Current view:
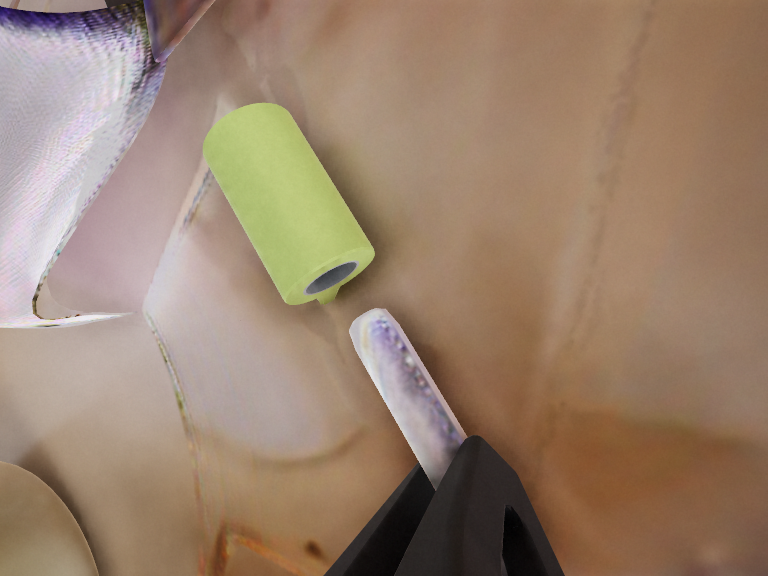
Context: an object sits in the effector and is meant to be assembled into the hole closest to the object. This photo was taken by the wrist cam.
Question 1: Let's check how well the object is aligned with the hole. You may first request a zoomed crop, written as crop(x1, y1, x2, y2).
crop(220, 190, 500, 470)
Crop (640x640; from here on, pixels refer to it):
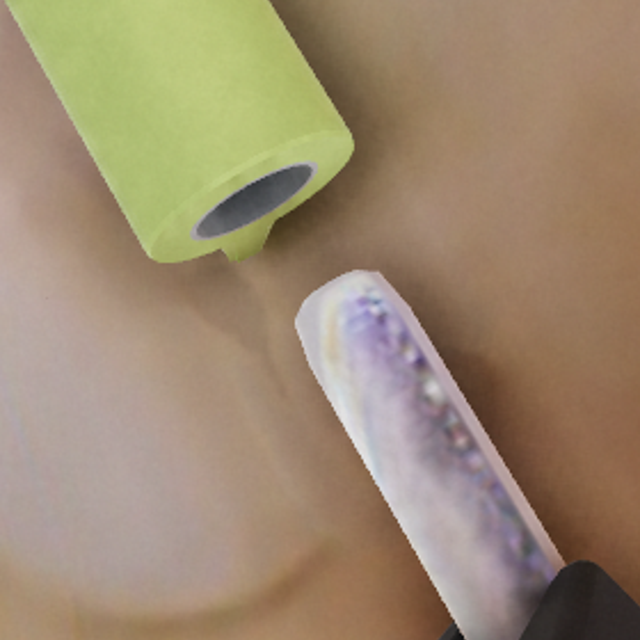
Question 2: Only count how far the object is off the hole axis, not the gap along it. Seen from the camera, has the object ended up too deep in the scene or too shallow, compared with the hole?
Too deep
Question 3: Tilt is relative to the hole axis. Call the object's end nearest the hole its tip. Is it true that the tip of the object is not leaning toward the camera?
Yes
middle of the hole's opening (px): (255, 201)
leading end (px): (331, 288)
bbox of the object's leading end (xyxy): [288, 261, 374, 314]
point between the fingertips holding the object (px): (563, 630)
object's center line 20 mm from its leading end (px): (434, 462)
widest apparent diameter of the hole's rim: 133 px
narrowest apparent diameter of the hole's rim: 34 px
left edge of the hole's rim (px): (197, 235)
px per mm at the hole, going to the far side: 2.5
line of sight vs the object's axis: 78°
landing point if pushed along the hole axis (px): (277, 196)
